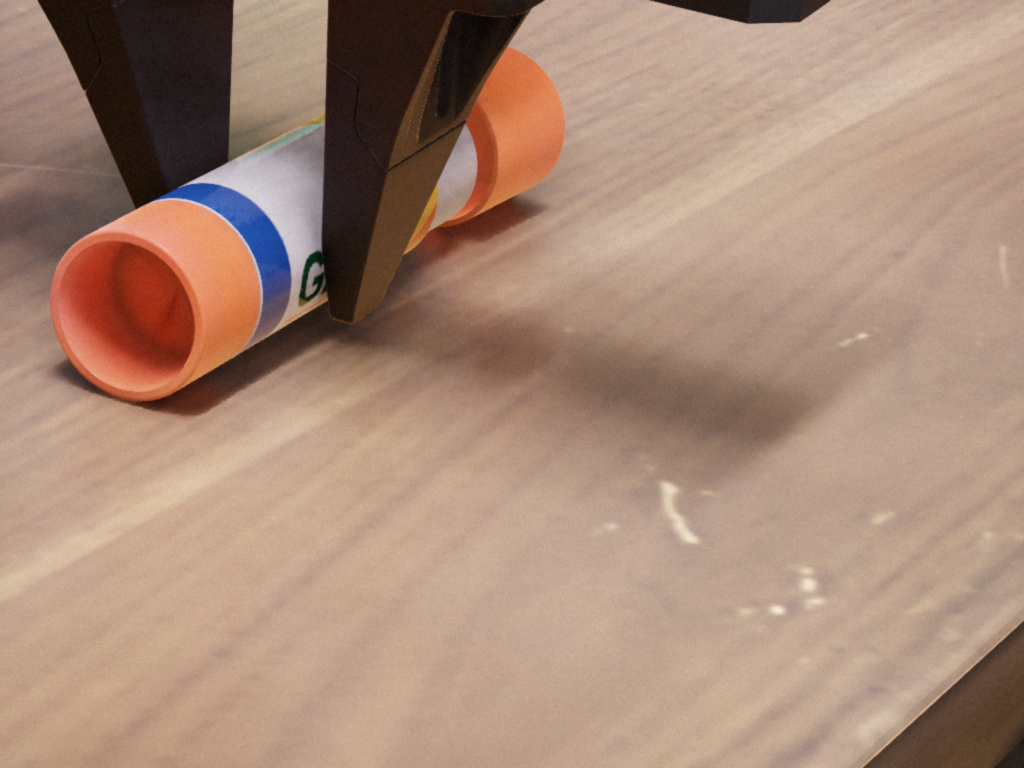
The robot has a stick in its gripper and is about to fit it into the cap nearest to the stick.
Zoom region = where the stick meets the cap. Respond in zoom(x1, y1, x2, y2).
zoom(80, 0, 660, 580)
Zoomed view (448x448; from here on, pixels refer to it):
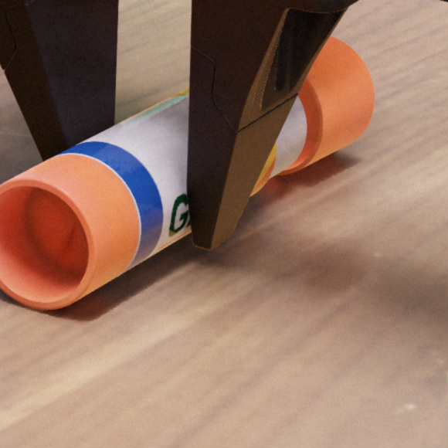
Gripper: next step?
Tilt the stick's tail end 2.4° up in the image and 4.1° away from the camera, pivoting on its leading end. Then slide it straight in.
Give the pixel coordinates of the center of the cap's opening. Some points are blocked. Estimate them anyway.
(269, 115)
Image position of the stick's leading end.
(257, 121)
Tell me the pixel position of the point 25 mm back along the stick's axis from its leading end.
(205, 150)
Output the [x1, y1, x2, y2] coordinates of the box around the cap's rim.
[220, 59, 319, 171]
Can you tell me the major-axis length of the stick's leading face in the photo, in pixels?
112
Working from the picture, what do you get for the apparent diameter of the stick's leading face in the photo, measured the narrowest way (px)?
95
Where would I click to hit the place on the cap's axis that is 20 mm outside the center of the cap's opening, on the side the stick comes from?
(222, 137)
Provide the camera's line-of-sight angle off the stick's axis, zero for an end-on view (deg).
30.5
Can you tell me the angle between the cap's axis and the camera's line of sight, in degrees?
34.2
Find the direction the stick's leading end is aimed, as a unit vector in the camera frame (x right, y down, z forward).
[0.42, -0.30, 0.86]
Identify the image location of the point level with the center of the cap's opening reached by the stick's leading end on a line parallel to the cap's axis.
(268, 116)
